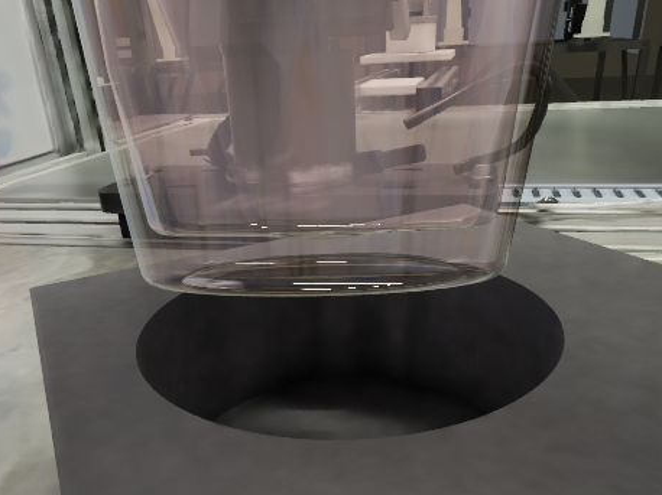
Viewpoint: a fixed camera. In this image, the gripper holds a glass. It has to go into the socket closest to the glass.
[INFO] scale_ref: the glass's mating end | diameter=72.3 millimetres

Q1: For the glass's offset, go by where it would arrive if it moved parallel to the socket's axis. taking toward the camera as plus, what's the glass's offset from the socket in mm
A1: -1.2 mm
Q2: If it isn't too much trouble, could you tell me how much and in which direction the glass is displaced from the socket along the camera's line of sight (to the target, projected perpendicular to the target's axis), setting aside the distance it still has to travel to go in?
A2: 1.2 mm away from the camera
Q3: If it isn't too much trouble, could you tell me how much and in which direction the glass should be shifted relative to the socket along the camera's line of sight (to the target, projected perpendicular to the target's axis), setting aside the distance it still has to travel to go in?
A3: 1.2 mm toward the camera
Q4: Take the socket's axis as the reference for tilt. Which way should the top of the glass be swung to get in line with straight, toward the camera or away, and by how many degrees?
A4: Toward the camera, 16°
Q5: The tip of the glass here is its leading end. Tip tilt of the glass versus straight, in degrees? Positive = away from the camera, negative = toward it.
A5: -16°
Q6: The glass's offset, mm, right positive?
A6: -3.6 mm
